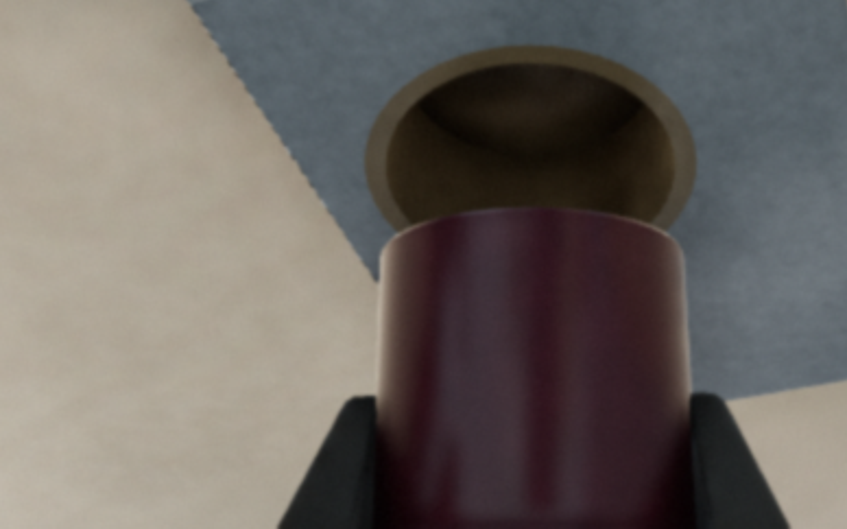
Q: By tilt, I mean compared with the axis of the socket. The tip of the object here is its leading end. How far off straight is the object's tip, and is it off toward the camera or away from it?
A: 22°, toward the camera
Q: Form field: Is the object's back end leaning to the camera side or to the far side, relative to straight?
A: The back end leans 22° to the far side.
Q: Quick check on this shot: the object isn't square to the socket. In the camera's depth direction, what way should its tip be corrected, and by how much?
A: Away from the camera, 22°
